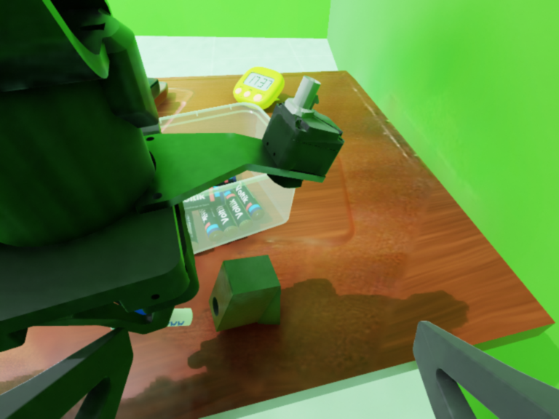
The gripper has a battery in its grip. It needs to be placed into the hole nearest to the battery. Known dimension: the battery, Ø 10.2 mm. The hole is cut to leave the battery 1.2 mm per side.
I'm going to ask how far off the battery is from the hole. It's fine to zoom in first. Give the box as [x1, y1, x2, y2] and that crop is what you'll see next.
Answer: [140, 260, 240, 360]
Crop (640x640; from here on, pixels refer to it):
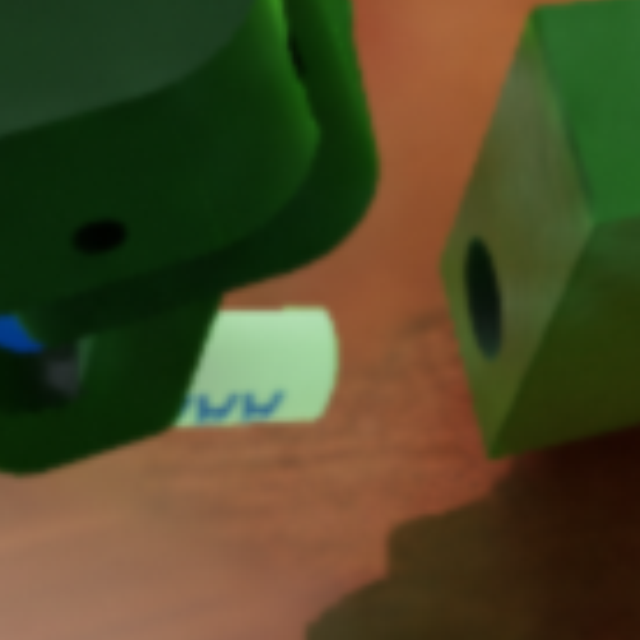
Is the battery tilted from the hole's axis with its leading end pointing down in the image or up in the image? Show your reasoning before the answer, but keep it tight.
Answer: Leading end at x=321, y=363
10 mm back along its center line: x=219, y=367
If it were straight, that would be at x=216, y=386
The difference has a component of 17.6 px up in the image
At about 10.8 px/mm, that's 17.6 / 10.8 = 1.6 mm
Its rear end leans asin(1.6 / 10) = 9° that way, so its leading end points down in the image
=> down
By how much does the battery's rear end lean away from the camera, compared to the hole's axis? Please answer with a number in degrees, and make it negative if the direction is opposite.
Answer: -10
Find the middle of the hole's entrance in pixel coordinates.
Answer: x=483, y=298
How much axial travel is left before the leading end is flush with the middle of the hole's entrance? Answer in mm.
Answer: 17.8 mm
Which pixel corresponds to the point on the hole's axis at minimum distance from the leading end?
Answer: x=311, y=334
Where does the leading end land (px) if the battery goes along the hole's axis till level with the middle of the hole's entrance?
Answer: x=495, y=325
